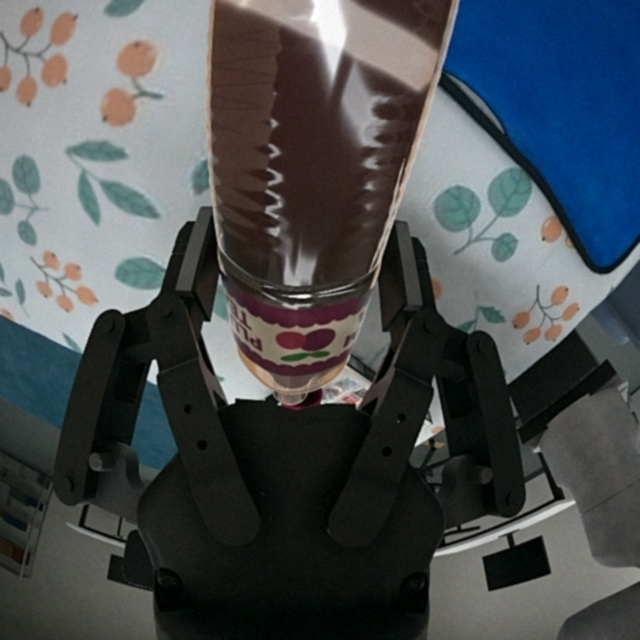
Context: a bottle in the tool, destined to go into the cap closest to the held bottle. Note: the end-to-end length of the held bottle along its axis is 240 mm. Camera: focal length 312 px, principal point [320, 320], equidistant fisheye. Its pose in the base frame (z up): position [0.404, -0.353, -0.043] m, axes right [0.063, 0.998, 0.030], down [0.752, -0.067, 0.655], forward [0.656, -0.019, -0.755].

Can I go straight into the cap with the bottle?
Not yet. Swing the bottle's tail end 12 degrees away from the camera, pivoting on its leading end. Shift the bottle 8.8 mm right and 5.0 mm away from the camera. Then push it straight in.
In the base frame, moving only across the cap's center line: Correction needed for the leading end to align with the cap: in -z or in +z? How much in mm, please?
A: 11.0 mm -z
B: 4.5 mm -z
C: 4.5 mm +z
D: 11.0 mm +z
B
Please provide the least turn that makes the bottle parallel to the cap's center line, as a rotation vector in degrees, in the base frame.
[-2, -12, 0]
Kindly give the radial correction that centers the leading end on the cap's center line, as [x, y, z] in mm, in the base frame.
[1.7, 8.9, -4.5]
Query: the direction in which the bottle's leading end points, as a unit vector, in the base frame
[0.97, -0.17, -0.19]
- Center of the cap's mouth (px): [302, 391]
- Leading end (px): [290, 388]
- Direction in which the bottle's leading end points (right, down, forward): [-0.11, 0.61, 0.78]
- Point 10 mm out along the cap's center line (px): [303, 383]
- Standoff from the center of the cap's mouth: 9.4 mm
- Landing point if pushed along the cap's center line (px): [289, 396]
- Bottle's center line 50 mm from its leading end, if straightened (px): [294, 336]
